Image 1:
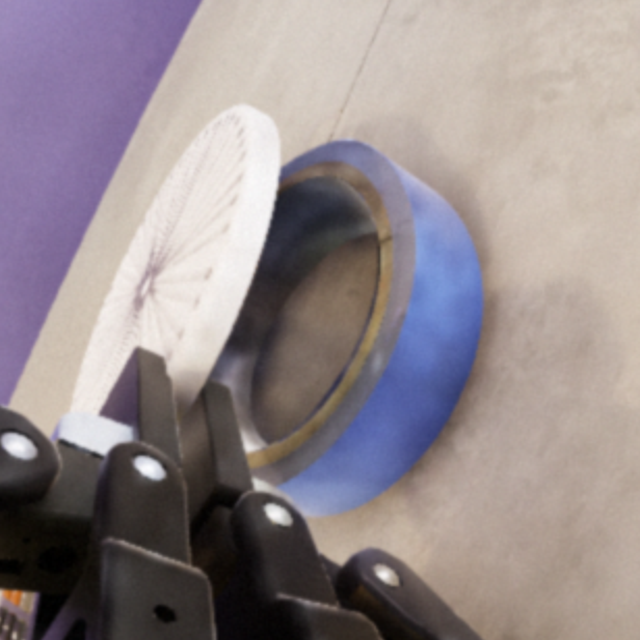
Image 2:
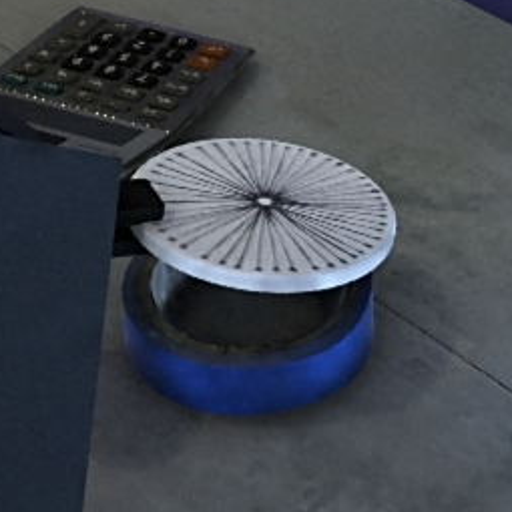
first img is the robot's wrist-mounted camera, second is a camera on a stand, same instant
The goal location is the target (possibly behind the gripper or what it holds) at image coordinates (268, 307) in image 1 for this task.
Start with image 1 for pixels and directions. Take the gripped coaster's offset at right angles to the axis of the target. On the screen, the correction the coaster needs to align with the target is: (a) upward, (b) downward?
(a) upward
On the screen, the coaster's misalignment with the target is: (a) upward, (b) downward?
(b) downward
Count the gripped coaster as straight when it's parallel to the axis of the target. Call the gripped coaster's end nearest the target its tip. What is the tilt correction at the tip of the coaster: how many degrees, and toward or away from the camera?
10° away from the camera
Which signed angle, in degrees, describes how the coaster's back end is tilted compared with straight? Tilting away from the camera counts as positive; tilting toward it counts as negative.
+10°
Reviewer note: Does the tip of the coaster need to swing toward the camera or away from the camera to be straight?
The tip needs to swing 10° away from the camera.
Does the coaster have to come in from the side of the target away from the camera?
Yes
